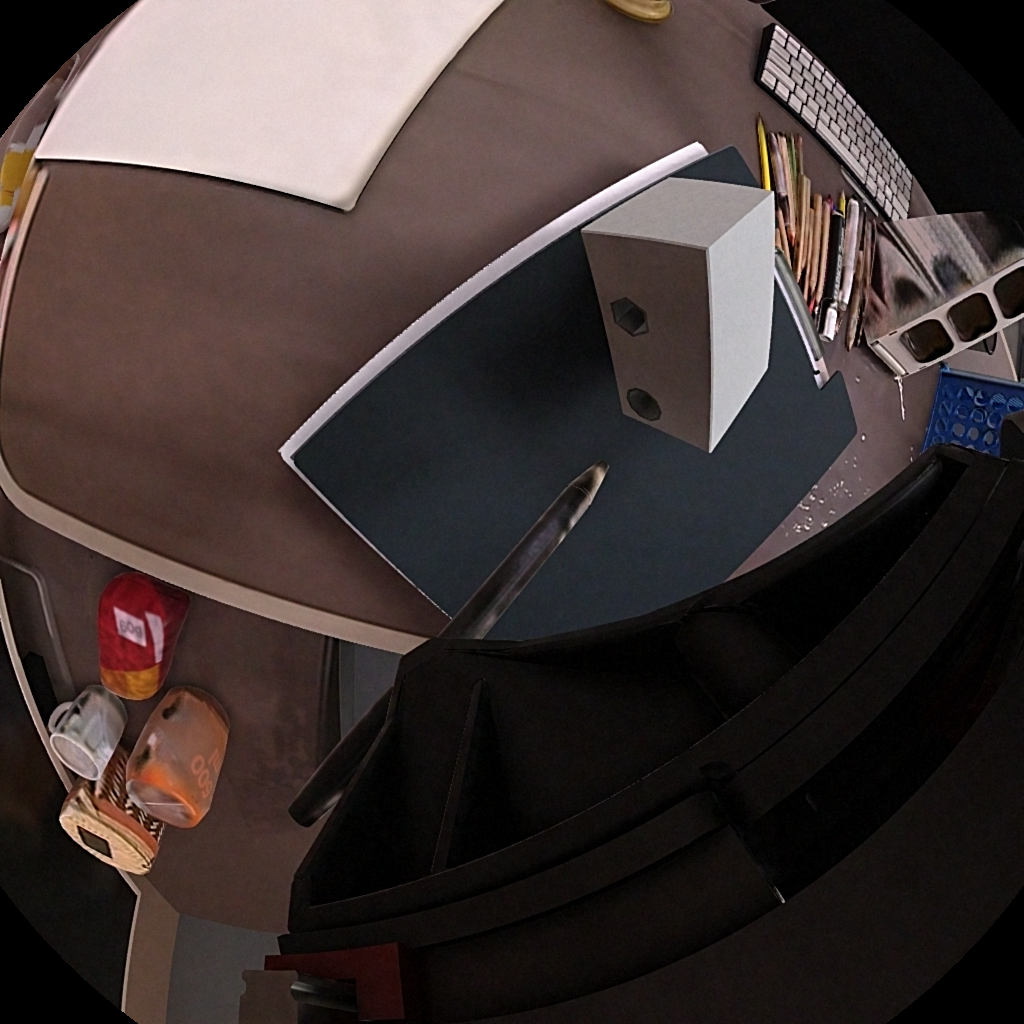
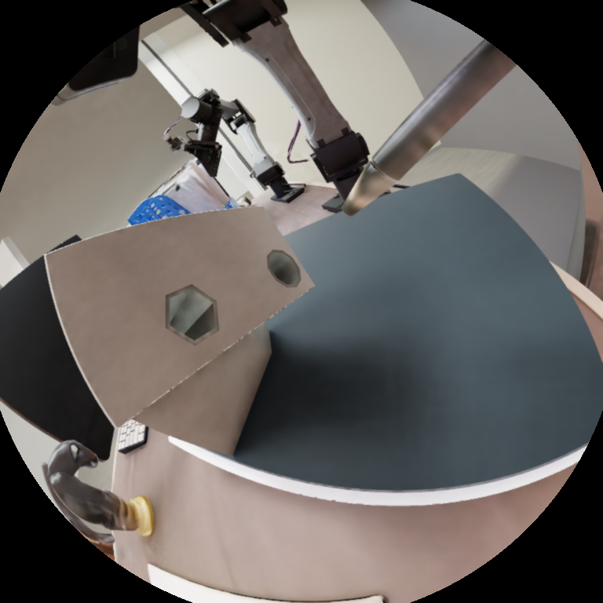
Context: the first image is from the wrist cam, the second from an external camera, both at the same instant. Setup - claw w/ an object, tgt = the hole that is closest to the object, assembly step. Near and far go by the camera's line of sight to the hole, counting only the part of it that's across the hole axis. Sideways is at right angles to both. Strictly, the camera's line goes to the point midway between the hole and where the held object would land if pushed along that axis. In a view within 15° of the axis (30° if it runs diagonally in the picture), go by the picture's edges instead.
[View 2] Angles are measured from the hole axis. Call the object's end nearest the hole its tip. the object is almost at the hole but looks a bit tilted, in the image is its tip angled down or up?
its tip is angled down.
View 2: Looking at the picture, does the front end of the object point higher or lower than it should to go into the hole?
lower
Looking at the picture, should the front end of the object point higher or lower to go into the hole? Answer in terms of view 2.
higher
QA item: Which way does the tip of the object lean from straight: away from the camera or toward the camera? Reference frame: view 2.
The tip leans 11° away from the camera.
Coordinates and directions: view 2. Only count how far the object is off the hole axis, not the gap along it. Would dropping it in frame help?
Yes
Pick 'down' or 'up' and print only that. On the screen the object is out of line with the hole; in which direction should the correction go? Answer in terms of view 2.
down
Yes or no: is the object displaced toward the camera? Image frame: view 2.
No
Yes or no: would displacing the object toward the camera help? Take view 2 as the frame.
Yes
